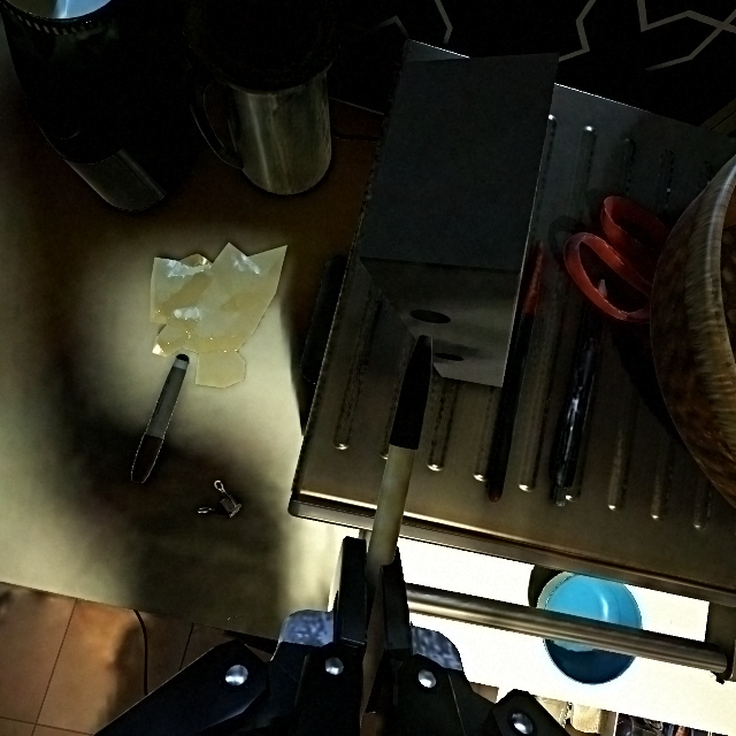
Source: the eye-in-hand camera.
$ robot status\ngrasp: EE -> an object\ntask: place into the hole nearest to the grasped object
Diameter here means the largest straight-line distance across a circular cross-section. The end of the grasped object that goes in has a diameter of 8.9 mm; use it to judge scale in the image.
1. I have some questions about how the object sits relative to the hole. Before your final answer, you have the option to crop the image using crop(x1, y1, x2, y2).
crop(360, 250, 530, 420)
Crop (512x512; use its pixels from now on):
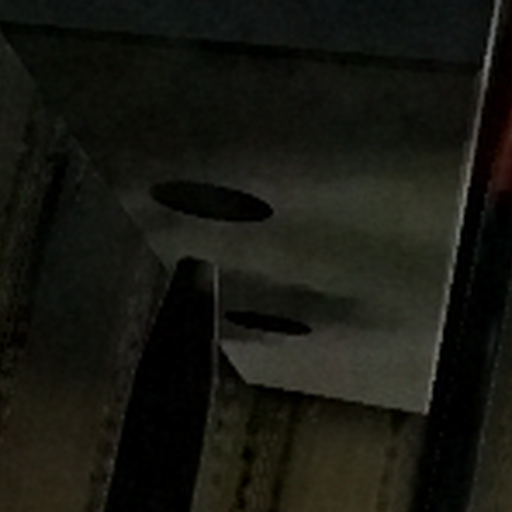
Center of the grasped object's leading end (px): (198,261)
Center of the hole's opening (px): (209,202)
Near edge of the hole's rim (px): (213,184)
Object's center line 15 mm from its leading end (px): (168,405)
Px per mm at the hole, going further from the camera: 2.6
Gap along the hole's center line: 7 mm
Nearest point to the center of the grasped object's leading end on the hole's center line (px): (196,264)
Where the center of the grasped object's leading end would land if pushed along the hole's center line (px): (211,198)
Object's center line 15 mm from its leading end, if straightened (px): (168,405)
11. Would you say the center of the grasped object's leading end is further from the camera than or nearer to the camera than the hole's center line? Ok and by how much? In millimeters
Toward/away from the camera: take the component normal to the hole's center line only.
2 mm nearer
